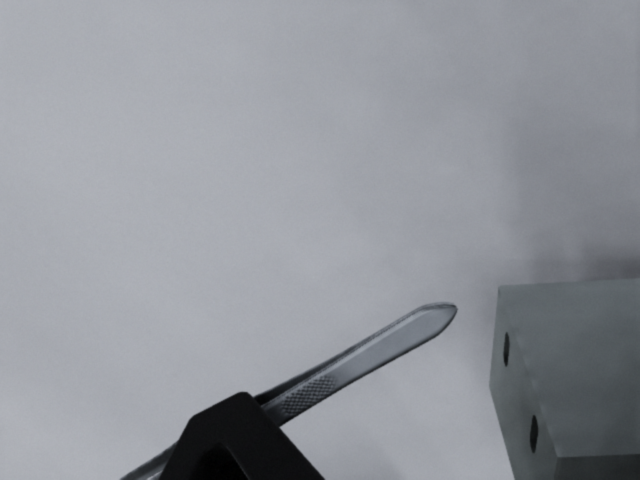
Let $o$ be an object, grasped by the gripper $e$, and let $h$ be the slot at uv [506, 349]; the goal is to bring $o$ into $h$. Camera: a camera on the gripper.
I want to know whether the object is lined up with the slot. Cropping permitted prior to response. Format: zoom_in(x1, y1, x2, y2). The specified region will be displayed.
zoom_in(290, 130, 550, 390)
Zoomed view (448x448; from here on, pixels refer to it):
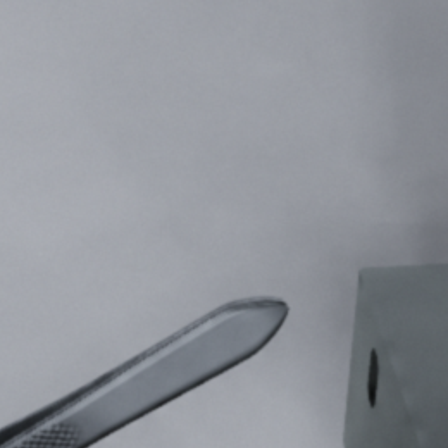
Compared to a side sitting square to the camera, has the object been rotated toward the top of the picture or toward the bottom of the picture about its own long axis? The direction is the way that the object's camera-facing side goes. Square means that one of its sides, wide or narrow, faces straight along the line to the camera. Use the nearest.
Down
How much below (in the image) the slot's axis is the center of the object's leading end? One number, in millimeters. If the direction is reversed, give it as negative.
-9.6
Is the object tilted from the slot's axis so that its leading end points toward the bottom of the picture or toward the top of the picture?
Up
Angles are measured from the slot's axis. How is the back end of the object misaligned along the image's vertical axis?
Tilted down
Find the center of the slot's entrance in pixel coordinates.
[372, 378]
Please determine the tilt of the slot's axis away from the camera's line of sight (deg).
78 deg
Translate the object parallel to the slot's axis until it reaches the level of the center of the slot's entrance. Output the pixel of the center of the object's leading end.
[366, 299]
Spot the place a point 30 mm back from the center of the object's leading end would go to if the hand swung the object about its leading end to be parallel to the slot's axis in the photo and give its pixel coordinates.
[42, 315]
